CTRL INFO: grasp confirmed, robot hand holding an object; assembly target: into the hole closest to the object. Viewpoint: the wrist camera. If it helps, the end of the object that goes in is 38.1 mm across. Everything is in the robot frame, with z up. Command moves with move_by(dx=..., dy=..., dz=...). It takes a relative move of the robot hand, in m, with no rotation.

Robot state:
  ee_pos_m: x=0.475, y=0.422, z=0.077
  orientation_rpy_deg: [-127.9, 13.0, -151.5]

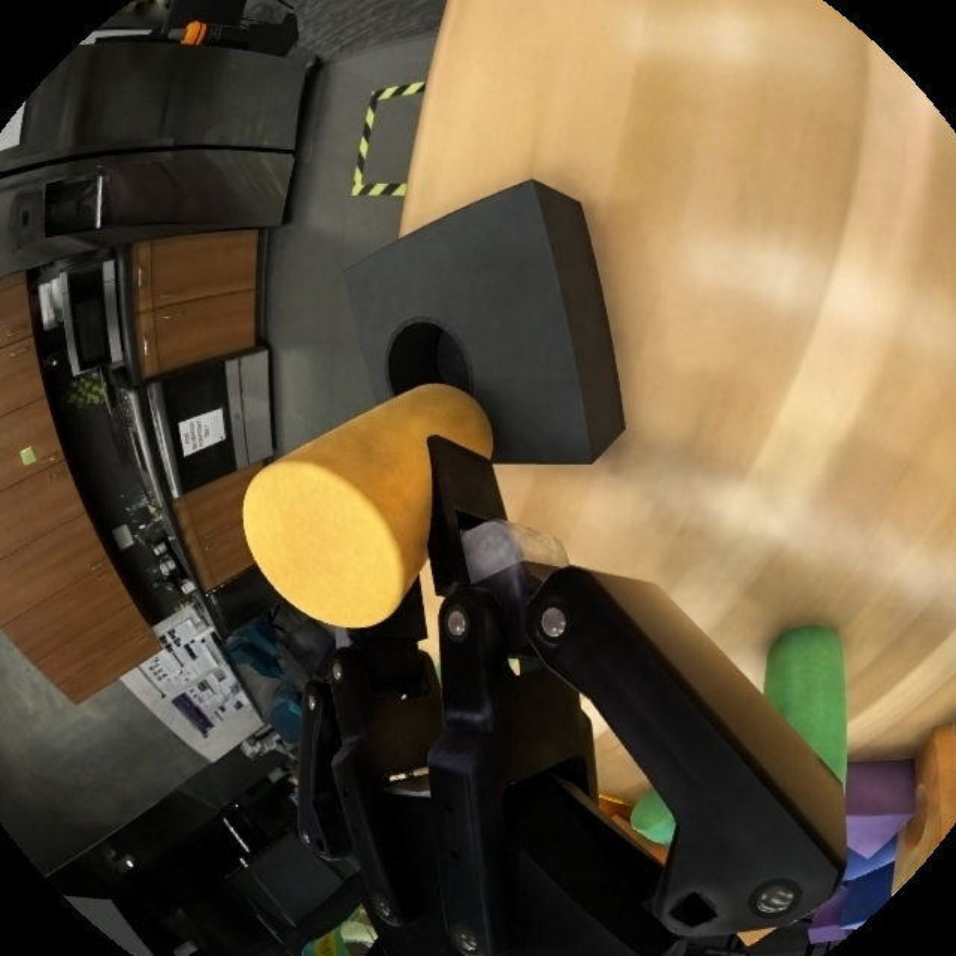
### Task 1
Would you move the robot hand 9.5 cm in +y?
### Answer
move_by(dx=0.000, dy=0.095, dz=0.000)
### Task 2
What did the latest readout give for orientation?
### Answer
[-127.9, 13.0, -151.5]
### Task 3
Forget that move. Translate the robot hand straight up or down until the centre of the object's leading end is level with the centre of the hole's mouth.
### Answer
move_by(dx=0.000, dy=0.000, dz=-0.008)
